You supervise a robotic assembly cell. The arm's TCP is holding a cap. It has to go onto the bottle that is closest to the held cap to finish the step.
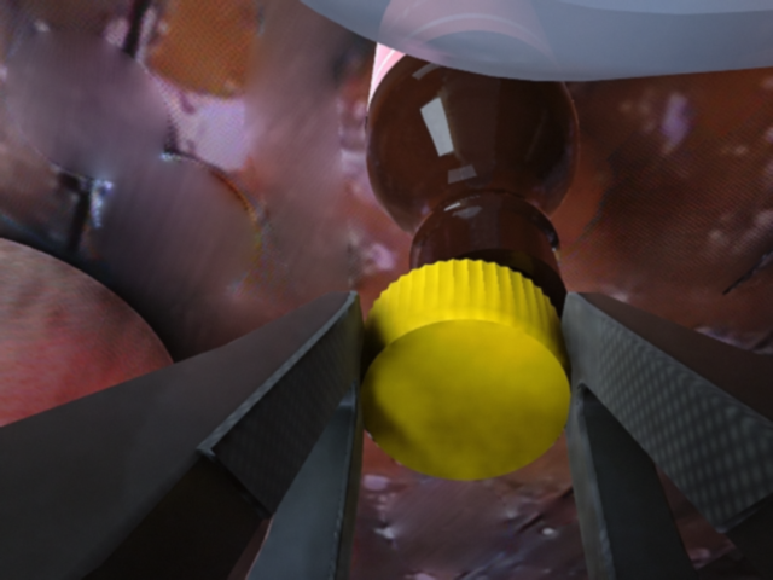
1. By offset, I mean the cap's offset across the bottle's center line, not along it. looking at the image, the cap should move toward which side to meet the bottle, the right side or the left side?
the right side
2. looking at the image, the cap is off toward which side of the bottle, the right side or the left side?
the left side
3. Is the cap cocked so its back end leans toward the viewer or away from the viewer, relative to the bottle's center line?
Toward
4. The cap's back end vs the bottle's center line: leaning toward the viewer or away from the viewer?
Toward
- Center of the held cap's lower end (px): [460, 346]
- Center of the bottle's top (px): [490, 310]
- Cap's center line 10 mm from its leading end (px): [463, 387]
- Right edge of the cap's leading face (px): [562, 338]
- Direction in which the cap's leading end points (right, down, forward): [0.07, -0.52, 0.85]
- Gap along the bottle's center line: 8.5 mm
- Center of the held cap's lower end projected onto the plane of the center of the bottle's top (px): [458, 310]
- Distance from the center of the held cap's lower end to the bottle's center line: 5.3 mm
